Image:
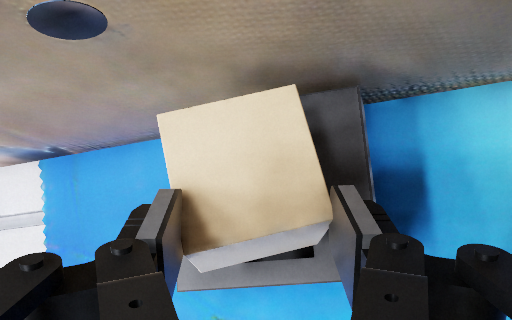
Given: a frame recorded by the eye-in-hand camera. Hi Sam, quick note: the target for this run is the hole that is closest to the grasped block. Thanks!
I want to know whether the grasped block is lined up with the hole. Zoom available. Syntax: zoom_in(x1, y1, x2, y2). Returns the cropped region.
zoom_in(140, 40, 390, 290)
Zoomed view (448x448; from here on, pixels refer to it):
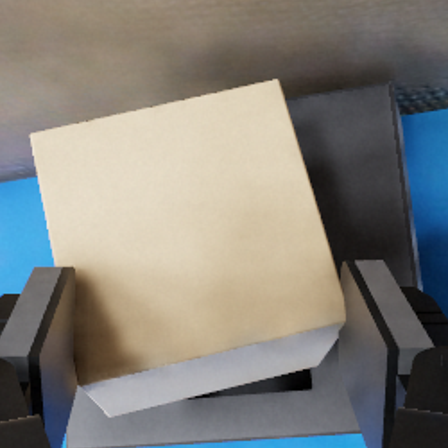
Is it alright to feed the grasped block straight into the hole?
No. Swing the grasped block's back end 13° down in the image and 12° farther from the camera, pivoting on its leading end. Twist it 10° clockwise, as seen from its back end. Then push it straight in.
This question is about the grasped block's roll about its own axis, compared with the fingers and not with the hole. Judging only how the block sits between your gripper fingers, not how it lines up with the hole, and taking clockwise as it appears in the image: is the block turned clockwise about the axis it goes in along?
No
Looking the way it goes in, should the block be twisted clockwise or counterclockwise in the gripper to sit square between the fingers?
It should be twisted clockwise in the gripper.
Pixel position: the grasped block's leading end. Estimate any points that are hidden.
[190, 289]
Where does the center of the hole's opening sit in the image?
[201, 293]
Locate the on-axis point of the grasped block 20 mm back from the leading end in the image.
[188, 265]
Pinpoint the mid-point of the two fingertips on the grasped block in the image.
[209, 323]
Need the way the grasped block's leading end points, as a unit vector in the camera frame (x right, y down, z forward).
[0.00, 0.33, 0.95]
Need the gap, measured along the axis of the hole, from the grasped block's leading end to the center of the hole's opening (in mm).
10.1
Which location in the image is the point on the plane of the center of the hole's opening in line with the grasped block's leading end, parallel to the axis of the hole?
[202, 293]
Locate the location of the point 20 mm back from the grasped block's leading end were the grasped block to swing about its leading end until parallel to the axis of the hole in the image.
[162, 279]
